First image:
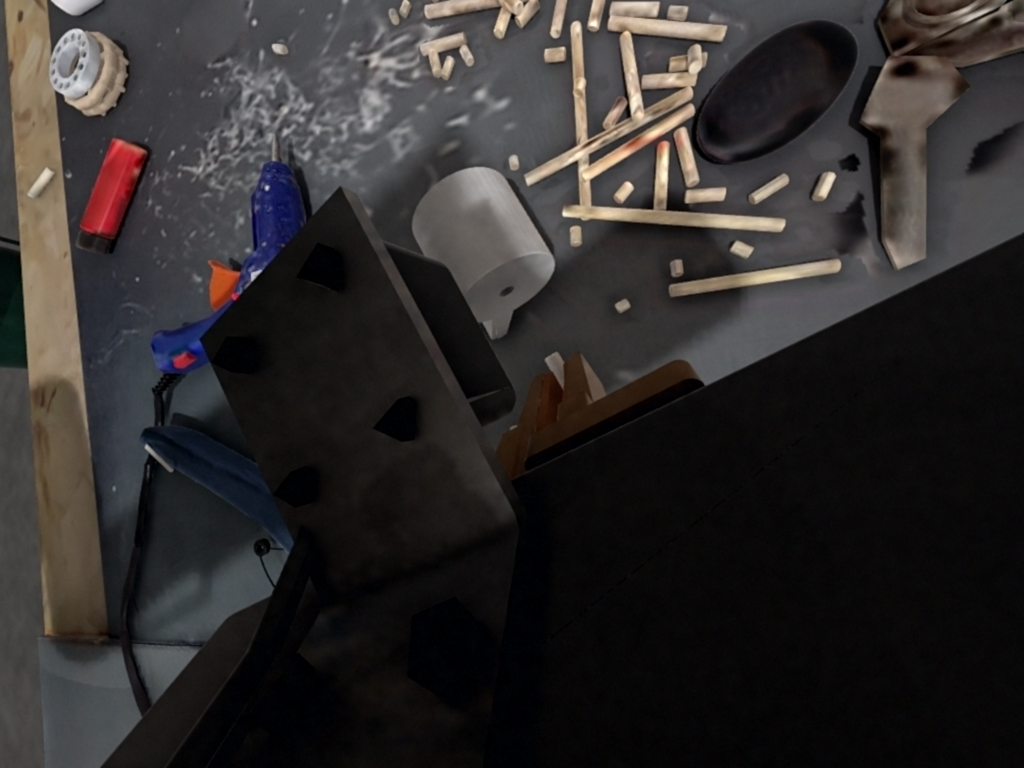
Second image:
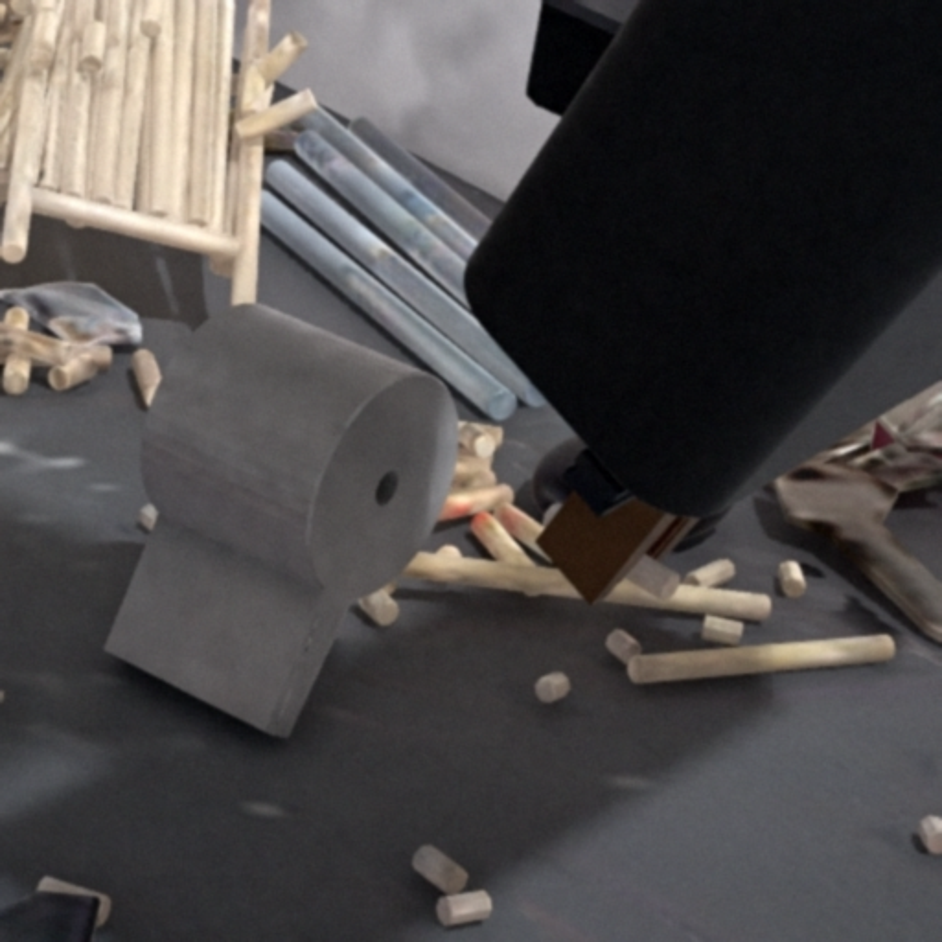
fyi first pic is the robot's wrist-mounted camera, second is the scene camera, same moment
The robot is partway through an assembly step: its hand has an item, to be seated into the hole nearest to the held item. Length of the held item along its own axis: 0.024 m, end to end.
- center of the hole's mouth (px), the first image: (506, 291)
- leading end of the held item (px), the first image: (551, 355)
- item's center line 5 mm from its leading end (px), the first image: (558, 369)
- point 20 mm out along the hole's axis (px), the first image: (534, 339)
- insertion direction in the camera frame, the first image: [-0.47, -0.86, 0.19]
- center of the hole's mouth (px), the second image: (386, 488)
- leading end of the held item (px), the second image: (551, 515)
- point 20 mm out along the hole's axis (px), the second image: (487, 532)
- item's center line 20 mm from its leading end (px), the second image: (653, 577)
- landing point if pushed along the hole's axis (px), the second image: (403, 451)
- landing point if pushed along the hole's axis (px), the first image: (508, 281)

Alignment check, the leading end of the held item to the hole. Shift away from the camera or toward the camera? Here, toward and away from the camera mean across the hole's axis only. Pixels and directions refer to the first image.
away

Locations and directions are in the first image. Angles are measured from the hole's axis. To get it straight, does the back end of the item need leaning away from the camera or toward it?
Toward the camera
